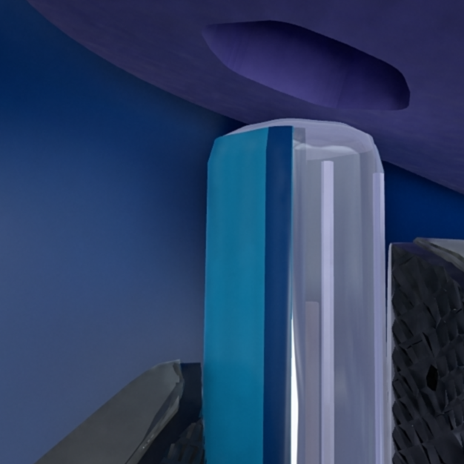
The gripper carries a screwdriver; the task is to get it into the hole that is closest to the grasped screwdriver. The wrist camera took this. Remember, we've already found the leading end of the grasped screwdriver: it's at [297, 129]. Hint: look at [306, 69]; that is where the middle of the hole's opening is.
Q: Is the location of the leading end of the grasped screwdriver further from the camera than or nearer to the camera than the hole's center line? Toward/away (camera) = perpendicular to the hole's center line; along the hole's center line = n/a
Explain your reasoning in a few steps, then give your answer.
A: Leading end at [297, 129], hole at [306, 69]
Gap along the axis ≈ 3.3 mm
Pushed straight in, it lands at [304, 106]
Its miss has a component of 35.4 px further from the camera
Scale that way ≈ 2.37 px/mm
Offset = 35.4 / 2.37 = 14.9 mm
So: further

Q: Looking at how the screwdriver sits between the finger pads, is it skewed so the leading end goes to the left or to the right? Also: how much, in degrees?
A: 3 degrees right

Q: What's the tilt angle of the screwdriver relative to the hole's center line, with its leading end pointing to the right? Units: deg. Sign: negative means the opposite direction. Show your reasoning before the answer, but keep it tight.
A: Leading end at [297, 129]
30 mm back along its center line: [296, 366]
If it were straight, that would be at [229, 356]
The difference has a component of 67.5 px to the right
At about 8.1 px/mm, that's 67.5 / 8.1 = 8.3 mm
Its tail end leans asin(8.3 / 30) = 16° that way, so its leading end points to the left
So: -16
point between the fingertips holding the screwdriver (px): [294, 392]
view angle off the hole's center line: 72 degrees
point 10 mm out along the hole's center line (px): [281, 153]
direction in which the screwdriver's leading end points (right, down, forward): [0.01, -0.99, 0.16]
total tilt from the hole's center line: 16 degrees
